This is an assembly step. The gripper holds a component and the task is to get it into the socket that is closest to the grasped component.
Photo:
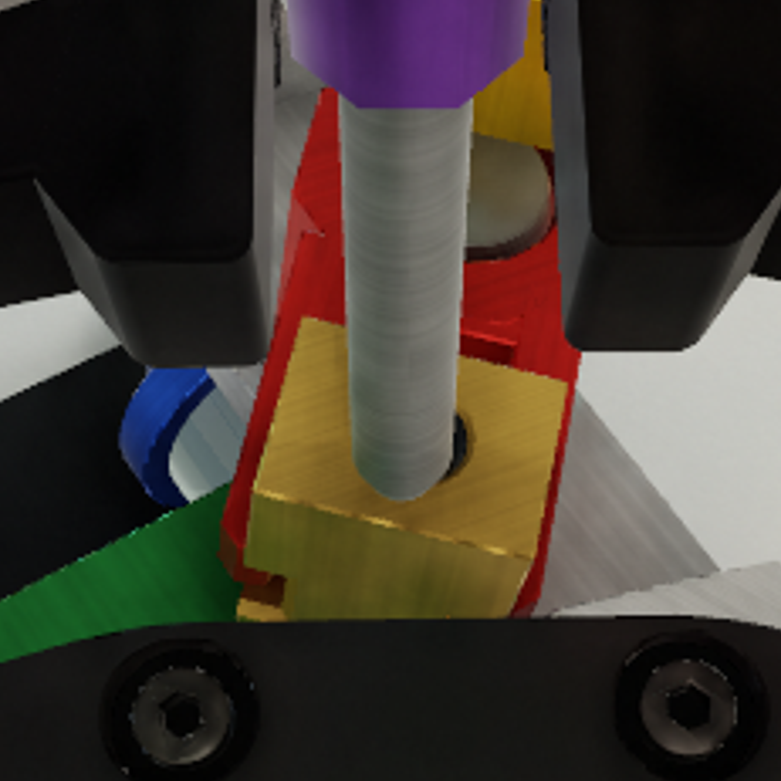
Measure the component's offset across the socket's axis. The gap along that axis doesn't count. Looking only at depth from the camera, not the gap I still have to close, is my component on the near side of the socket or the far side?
It's on the near side.
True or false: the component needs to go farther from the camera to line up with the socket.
True
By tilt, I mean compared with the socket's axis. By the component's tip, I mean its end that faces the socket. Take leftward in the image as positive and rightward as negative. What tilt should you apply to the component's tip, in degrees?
7°
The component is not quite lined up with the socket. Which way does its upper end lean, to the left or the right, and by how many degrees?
To the left, 7°
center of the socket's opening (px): (415, 435)
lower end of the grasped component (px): (401, 474)
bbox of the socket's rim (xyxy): [363, 390, 466, 481]
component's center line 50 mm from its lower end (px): (406, 50)
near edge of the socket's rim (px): (403, 479)
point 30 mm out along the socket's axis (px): (473, 225)
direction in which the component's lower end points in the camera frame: [-0.02, 0.51, 0.86]
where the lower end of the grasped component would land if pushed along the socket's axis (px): (395, 496)
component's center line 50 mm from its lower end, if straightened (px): (515, 62)
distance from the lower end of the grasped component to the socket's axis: 6.2 mm
